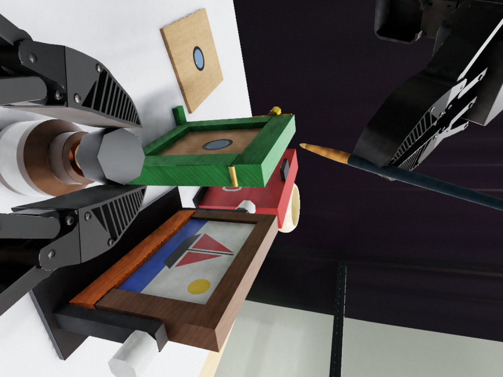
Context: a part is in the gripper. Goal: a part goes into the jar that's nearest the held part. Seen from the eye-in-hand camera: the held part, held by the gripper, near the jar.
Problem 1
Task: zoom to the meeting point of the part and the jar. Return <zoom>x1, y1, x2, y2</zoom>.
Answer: <zoom>40, 70, 210, 240</zoom>
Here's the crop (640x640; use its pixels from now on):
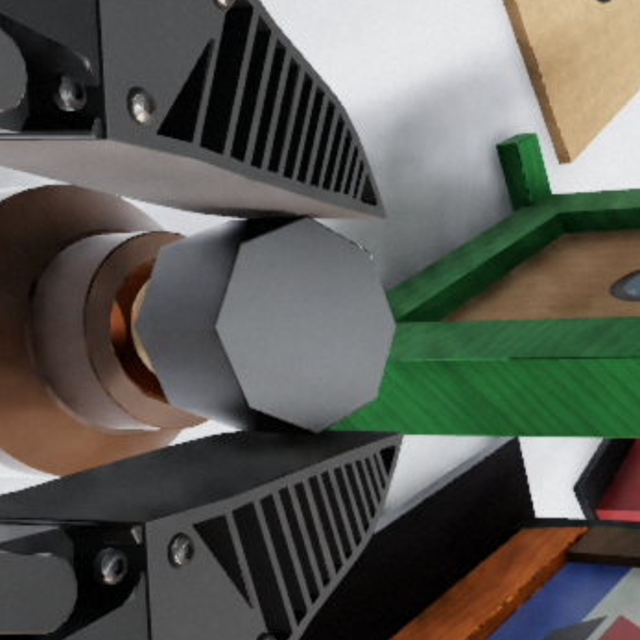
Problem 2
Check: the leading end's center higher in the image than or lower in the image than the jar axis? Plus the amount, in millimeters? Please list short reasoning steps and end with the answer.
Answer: Leading end at [188, 327], jar at [175, 331]
Gap along the axis ≈ 14.2 mm
Pushed straight in, it lands at [122, 328]
Its miss has a component of 3.5 px up in the image
Scale that way ≈ 6.0 px/mm
Offset = 3.5 / 6.0 = 0.6 mm
So: 0.6 mm higher
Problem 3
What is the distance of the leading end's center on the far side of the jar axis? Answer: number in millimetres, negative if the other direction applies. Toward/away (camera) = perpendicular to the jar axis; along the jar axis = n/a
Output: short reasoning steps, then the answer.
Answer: Leading end at [188, 327], jar at [175, 331]
Gap along the axis ≈ 14.2 mm
Pushed straight in, it lands at [122, 328]
Its miss has a component of 51.9 px closer to the camera
Scale that way ≈ 5.15 px/mm
Offset = 51.9 / 5.15 = 10.1 mm
So: -10.1
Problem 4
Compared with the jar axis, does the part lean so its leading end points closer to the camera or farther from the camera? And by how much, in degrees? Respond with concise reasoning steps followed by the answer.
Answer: If it were straight, the part would be seen about 42° from end-on
It's seen about 34° from end-on
Its back end leans 42 - 34 = 8° closer to the camera, so its leading end points farther from the camera
So: 8° farther
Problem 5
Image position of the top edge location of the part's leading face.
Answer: [183, 263]
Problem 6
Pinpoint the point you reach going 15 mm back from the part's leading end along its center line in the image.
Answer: [250, 326]
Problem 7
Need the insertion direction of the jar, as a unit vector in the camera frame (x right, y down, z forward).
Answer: [-0.94, -0.01, 0.34]
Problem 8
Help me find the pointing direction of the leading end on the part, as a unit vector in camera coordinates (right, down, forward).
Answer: [-0.89, -0.04, 0.46]
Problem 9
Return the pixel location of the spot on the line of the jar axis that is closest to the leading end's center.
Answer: [238, 329]
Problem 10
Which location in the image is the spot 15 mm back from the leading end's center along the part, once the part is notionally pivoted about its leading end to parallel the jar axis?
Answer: [261, 325]
